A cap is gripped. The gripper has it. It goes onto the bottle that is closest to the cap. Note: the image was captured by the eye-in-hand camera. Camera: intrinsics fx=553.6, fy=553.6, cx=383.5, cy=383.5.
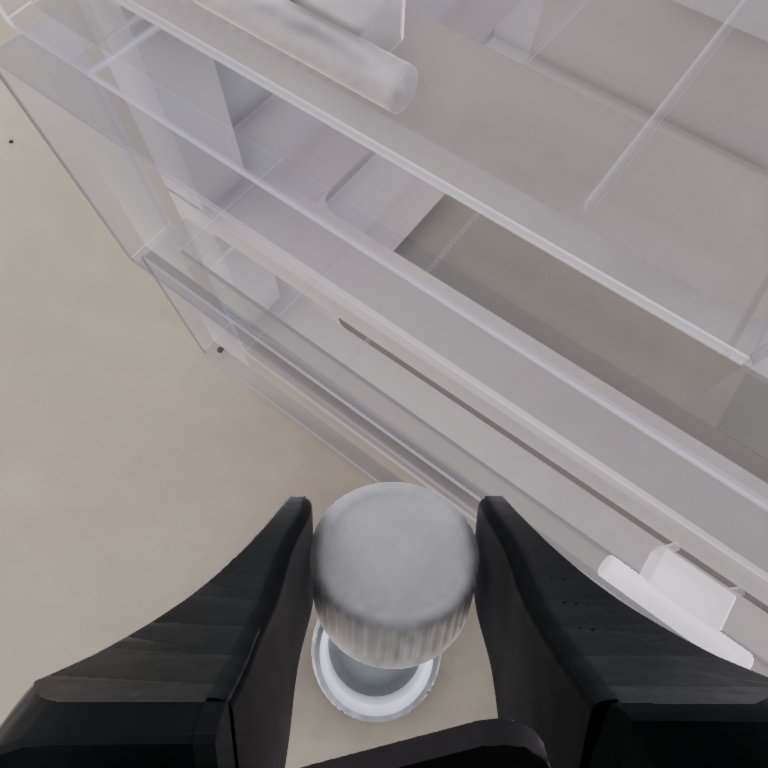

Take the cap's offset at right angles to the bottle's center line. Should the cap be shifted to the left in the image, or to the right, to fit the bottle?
It should be shifted to the left.
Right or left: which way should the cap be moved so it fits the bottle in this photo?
left
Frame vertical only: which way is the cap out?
Toward the top
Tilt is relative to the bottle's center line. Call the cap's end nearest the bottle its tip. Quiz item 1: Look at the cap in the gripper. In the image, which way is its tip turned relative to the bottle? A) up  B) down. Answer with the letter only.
B
